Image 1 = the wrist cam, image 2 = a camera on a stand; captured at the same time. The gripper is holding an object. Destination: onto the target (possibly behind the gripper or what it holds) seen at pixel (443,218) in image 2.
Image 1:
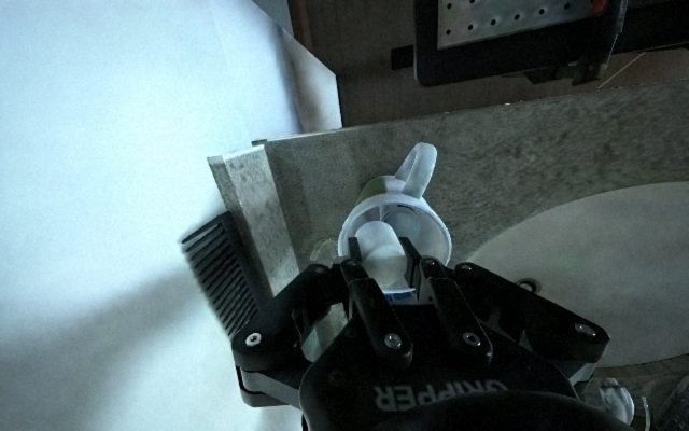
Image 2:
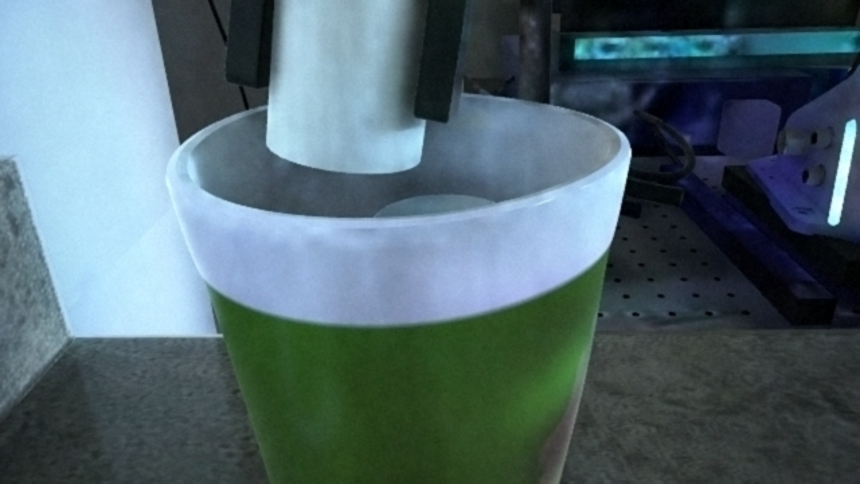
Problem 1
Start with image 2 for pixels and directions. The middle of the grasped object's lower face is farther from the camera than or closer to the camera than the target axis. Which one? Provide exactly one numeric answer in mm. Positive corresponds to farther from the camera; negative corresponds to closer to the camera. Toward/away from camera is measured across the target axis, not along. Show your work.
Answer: Image 2: leading end at [345, 149], target at [443, 218]
Image 1: leading end at [374, 239], target at [399, 229]
Let g be the gap along the axis, d the offset away from image 2's camera, and s the offset to the right in image 2
s ≈ -21.9 mm
In image 2 it looks 15.9 mm out along the axis: 0.92 g + 0.39 d + 0.03 s = 15.9
In image 1 it looks 4.3 mm out along the axis: 0.49 g - 0.87 d + 0.04 s = 4.3
Solving: g = 16.6 mm, d = 3.4 mm
Final answer: 3.4
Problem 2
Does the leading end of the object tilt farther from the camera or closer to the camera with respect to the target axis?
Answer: Closer
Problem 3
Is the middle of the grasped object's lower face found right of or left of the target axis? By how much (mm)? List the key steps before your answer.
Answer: Leading end at [345, 149], target at [443, 218]
Gap along the axis ≈ 16.6 mm
Pushed straight on, it lands at [350, 217]
Its miss has a component of 93.0 px left
Scale that way ≈ 4.24 px/mm
Offset = 93.0 / 4.24 = 21.9 mm
Final answer: 21.9 mm left
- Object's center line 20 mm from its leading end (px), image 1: [378, 251]
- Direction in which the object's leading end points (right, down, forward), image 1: [-0.02, -0.37, 0.93]
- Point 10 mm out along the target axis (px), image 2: [443, 178]
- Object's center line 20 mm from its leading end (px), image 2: [353, 59]
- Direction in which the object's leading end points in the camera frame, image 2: [-0.14, 0.91, 0.39]
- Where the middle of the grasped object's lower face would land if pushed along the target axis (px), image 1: [374, 229]
